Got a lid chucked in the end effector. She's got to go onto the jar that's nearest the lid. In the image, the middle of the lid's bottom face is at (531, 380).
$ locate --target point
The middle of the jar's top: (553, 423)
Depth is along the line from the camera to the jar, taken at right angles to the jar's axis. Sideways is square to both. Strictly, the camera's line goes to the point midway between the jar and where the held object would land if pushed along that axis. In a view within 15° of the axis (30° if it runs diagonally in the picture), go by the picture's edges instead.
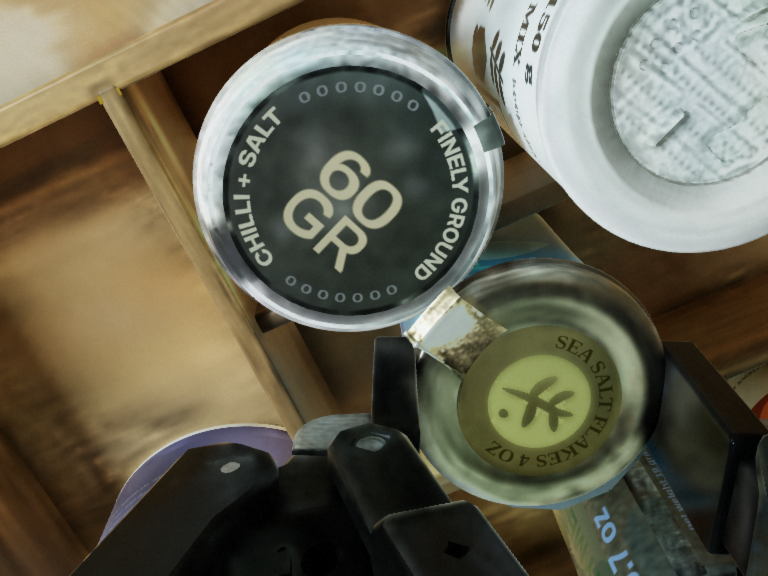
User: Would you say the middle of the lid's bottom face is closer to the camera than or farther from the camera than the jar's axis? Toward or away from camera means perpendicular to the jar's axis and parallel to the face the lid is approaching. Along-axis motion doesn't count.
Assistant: Closer

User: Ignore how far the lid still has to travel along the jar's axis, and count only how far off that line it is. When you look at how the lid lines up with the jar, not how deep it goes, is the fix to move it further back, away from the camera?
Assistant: Yes

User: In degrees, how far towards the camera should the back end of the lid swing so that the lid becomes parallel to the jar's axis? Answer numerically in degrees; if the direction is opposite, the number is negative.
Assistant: -1

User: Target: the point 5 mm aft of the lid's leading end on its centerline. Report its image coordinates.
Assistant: (537, 393)

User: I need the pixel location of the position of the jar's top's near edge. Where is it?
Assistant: (513, 338)

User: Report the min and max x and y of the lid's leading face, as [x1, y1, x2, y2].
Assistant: [402, 256, 661, 493]

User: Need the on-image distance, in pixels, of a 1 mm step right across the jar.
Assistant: 4.9

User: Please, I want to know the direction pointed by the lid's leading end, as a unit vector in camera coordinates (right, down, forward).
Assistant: [-0.04, -0.34, 0.94]

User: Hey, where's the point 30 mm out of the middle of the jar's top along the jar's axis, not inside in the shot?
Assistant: (593, 507)

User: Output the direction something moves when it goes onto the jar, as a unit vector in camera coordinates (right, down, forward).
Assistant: [-0.05, -0.35, 0.94]

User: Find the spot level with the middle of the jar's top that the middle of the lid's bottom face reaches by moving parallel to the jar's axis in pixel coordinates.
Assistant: (519, 355)

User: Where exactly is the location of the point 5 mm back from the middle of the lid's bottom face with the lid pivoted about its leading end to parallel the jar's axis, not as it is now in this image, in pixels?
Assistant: (537, 393)
